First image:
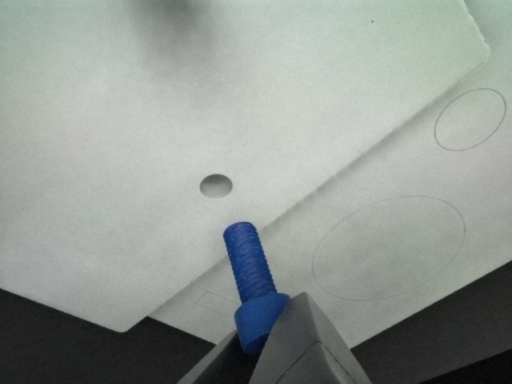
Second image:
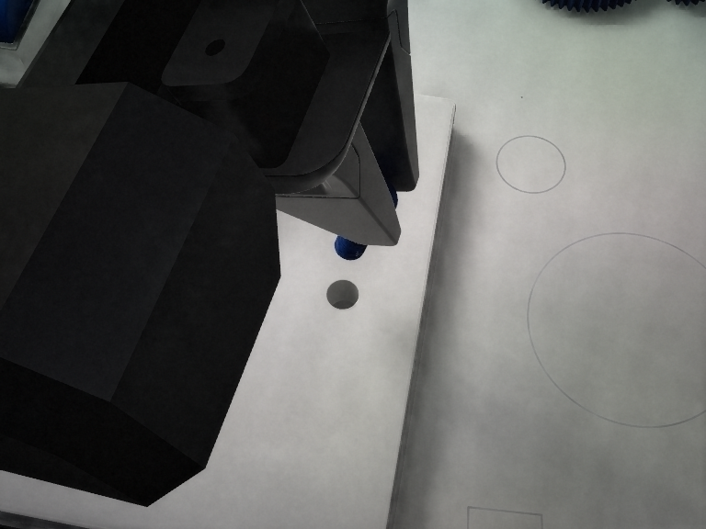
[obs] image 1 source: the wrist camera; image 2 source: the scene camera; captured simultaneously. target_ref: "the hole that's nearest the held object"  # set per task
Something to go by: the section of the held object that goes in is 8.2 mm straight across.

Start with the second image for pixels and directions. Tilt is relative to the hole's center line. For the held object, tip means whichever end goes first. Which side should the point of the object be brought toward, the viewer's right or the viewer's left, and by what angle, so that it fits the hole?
The viewer's right, 13°
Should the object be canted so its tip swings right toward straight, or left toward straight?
Right
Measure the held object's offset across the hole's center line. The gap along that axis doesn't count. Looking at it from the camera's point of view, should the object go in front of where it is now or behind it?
front
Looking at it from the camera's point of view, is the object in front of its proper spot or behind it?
behind
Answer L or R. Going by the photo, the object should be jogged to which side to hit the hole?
L
